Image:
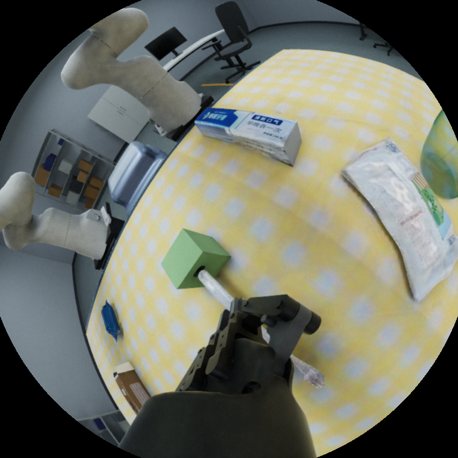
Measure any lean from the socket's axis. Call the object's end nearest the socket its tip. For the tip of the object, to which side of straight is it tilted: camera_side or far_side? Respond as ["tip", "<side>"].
["tip", "camera_side"]

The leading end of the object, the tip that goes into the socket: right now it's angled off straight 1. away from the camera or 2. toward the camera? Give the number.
2

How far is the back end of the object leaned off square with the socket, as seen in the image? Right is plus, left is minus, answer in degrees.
2°

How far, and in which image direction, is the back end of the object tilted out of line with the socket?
2° to the right
